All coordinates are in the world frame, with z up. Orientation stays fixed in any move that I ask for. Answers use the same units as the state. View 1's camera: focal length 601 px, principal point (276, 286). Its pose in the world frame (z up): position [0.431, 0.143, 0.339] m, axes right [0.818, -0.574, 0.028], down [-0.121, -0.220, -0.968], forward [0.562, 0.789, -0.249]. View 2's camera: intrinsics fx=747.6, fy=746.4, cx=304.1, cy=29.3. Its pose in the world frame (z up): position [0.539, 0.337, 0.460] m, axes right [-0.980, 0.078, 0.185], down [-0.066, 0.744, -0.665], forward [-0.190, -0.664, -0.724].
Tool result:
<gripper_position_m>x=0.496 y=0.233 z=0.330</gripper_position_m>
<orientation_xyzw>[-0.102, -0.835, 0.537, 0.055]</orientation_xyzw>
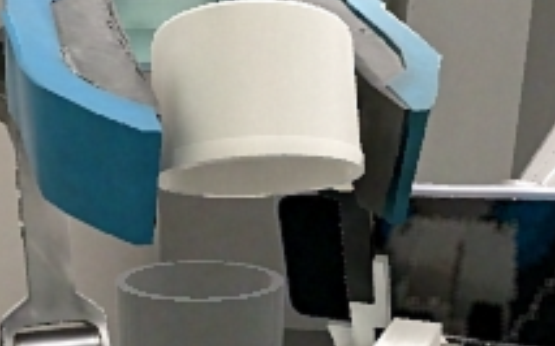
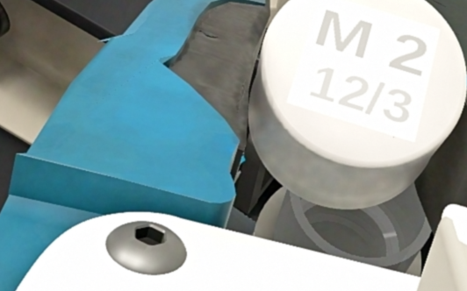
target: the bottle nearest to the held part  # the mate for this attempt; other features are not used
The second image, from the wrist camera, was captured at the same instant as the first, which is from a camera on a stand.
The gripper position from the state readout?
x=0.496 y=0.233 z=0.330
